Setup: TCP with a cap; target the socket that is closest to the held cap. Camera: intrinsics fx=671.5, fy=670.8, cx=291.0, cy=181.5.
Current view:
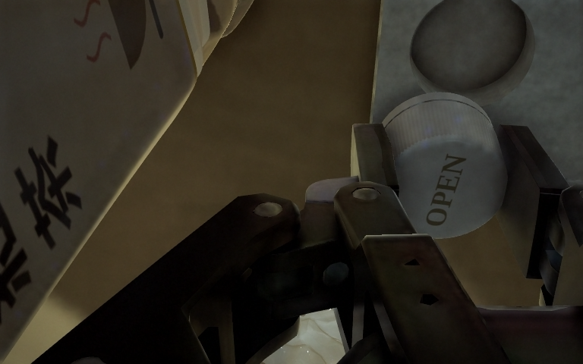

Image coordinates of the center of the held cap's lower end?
(433, 145)
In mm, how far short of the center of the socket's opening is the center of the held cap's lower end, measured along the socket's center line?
14 mm
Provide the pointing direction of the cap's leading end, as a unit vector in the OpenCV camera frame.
[0.04, -0.55, 0.84]
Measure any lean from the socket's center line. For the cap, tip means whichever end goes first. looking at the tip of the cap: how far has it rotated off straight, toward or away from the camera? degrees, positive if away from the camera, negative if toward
-5°
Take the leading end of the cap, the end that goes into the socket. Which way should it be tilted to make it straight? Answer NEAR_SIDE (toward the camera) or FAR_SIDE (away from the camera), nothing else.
FAR_SIDE
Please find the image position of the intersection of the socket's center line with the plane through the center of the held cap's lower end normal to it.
(477, 70)
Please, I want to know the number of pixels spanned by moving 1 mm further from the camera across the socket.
3.6
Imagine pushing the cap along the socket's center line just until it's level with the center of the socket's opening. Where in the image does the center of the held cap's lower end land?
(430, 123)
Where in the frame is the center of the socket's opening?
(471, 52)
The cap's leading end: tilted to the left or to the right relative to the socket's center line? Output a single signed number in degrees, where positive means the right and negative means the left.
-4
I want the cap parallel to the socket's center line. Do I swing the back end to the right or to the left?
Left
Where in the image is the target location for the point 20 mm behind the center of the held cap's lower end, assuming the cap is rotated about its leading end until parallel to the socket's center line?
(437, 183)
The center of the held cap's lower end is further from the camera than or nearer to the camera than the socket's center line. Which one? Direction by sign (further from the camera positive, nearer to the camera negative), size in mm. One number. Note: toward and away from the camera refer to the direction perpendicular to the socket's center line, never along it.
+18
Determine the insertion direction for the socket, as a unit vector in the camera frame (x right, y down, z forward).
[0.13, -0.49, 0.86]
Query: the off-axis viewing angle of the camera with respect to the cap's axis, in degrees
31°
